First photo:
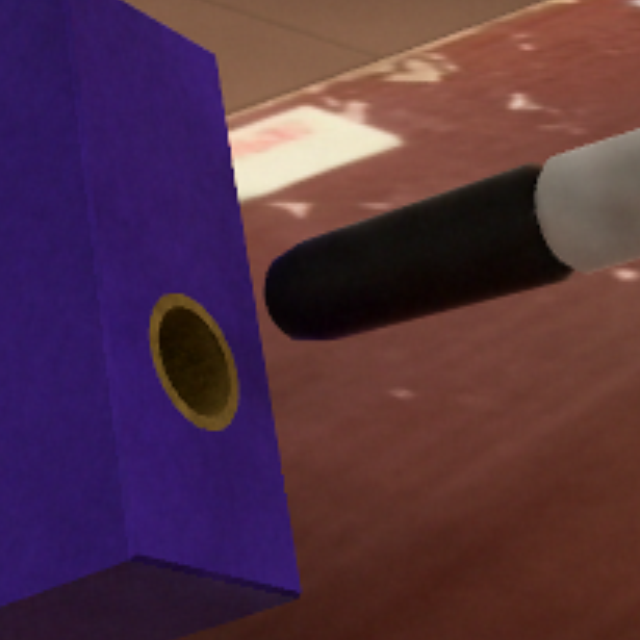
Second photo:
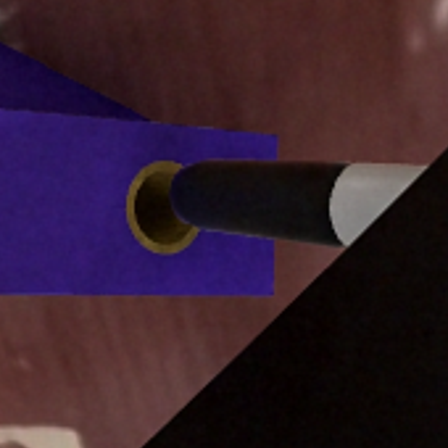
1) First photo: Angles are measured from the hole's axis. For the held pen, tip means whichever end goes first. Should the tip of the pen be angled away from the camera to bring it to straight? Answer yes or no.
no

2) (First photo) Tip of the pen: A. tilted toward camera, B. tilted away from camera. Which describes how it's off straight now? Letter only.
B

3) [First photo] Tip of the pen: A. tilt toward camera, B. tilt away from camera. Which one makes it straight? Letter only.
A

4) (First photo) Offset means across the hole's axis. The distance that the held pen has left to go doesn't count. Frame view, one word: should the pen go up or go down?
down

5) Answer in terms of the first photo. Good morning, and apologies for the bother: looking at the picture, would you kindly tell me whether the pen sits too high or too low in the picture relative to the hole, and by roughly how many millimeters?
Too high, by 1.9 mm

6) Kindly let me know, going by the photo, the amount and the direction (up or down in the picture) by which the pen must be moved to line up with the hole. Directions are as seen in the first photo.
Down, 1.9 mm

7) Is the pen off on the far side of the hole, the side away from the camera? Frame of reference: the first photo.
Yes

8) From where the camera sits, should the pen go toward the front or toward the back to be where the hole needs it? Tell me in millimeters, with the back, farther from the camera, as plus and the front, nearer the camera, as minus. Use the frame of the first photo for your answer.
-2.7 mm

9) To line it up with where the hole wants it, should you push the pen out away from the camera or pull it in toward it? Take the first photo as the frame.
Pull in

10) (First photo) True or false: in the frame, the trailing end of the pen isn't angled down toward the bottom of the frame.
False

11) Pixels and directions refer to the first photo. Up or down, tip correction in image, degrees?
Down 5°

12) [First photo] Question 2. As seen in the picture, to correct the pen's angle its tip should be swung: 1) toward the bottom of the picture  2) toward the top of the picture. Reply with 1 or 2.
1
